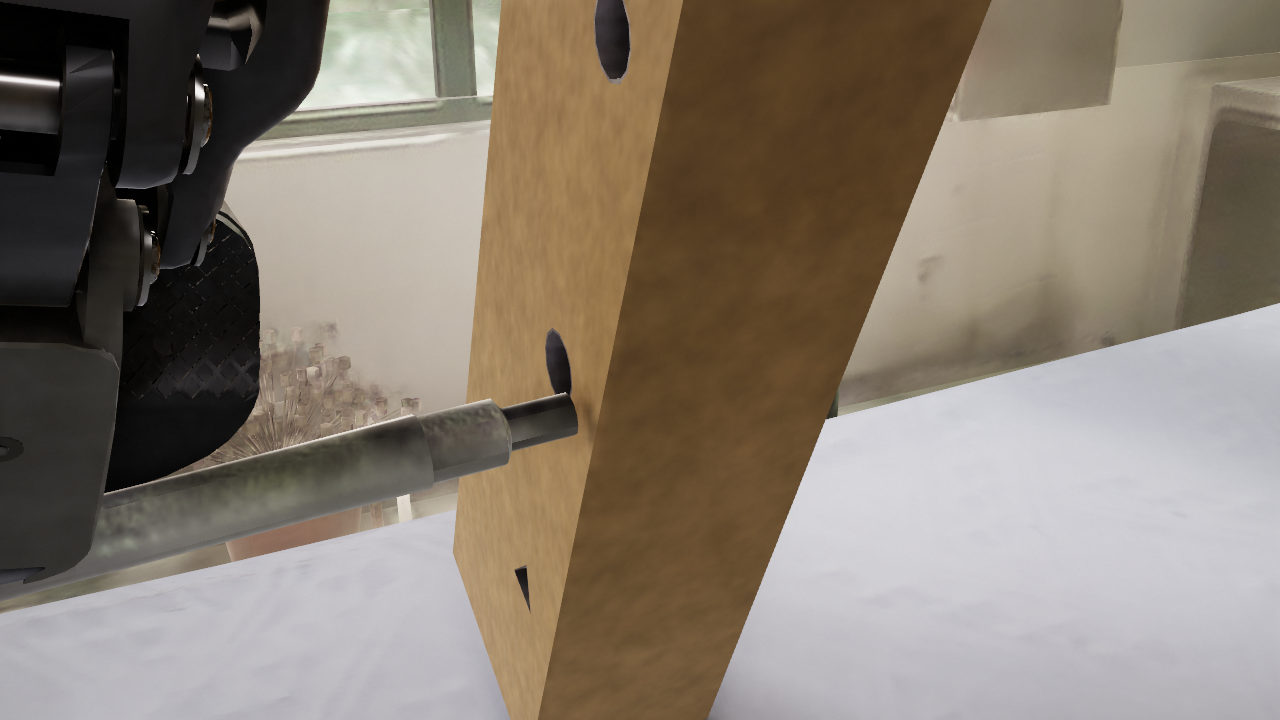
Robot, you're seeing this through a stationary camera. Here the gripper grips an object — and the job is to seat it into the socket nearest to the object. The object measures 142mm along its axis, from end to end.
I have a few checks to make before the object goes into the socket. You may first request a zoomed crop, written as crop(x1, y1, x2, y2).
crop(300, 280, 660, 640)
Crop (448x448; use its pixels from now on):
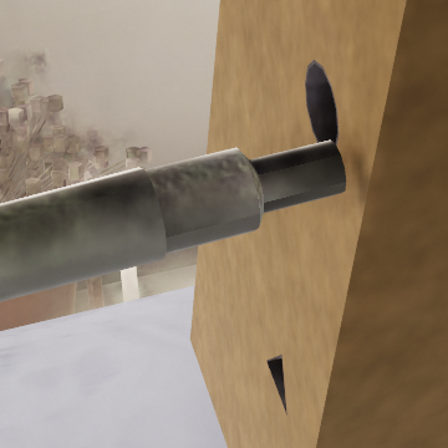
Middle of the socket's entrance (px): [321, 108]
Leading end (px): [336, 166]
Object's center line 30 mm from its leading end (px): [63, 234]
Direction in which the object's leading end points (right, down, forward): [0.91, -0.22, 0.35]
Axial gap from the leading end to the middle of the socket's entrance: 1.9 mm
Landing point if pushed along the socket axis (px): [352, 163]

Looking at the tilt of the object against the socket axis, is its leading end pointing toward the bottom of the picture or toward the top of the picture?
Up

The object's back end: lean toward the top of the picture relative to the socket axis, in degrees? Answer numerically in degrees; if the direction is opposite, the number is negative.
-3

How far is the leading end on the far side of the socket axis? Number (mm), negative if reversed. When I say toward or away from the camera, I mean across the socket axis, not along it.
-7.4
